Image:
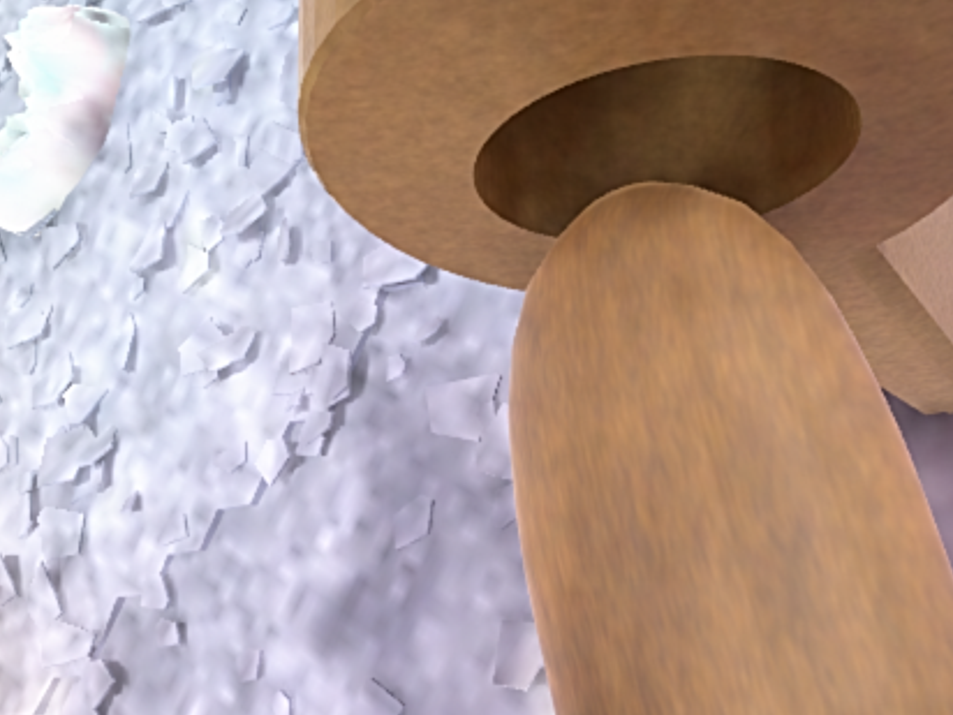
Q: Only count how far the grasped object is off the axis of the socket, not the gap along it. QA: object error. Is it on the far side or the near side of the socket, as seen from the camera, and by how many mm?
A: Far side, 2 mm
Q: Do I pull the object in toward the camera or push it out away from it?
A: Pull it in toward the camera, 2 mm.
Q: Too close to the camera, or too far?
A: Too far.
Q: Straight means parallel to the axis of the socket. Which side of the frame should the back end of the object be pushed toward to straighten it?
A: Left
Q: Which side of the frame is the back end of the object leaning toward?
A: Right
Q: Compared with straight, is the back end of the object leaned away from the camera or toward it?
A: Toward the camera
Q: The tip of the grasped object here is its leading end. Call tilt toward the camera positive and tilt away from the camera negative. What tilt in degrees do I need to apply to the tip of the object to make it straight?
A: +5.5°
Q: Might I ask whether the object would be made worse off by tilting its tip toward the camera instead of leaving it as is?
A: No
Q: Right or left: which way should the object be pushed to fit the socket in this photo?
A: It should be pushed to the right.
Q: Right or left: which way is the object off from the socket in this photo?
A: It's off to the left.
